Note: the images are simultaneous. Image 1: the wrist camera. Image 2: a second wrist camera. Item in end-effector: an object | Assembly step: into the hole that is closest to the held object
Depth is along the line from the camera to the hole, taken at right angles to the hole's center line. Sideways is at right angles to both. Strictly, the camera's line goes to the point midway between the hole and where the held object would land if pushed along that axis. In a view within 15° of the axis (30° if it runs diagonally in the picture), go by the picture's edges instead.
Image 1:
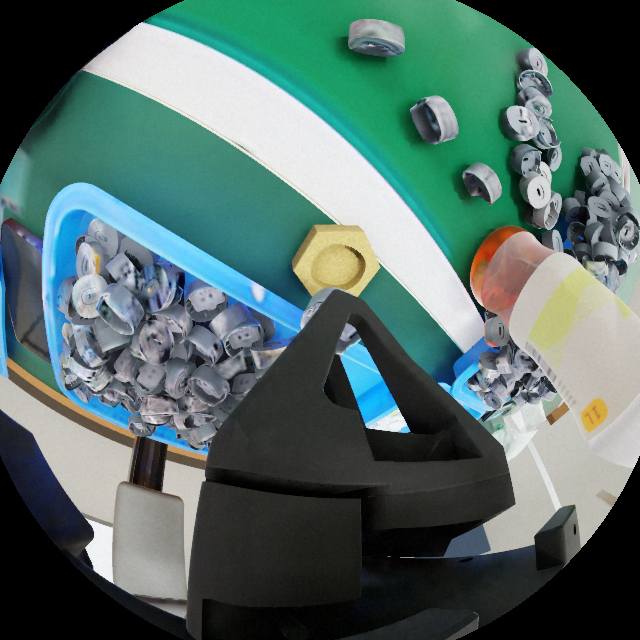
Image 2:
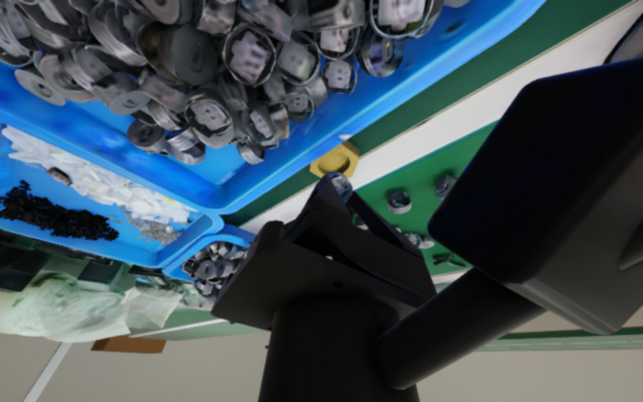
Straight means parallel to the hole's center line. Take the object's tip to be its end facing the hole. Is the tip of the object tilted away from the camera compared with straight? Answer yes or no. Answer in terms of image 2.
yes
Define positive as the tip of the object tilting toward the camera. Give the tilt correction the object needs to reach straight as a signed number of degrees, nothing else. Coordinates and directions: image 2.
21.3
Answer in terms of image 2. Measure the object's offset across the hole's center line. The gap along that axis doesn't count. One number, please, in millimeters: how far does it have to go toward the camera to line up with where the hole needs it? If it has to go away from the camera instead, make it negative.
-9.4 mm
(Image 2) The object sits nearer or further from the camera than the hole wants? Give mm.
Nearer, 9.4 mm.
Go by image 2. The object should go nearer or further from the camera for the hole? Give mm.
Further, 9.4 mm.
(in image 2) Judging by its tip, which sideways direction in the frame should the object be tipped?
Right
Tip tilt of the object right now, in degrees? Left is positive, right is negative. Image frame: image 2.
+10.3°
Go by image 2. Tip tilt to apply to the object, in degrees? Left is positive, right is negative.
-10.3°
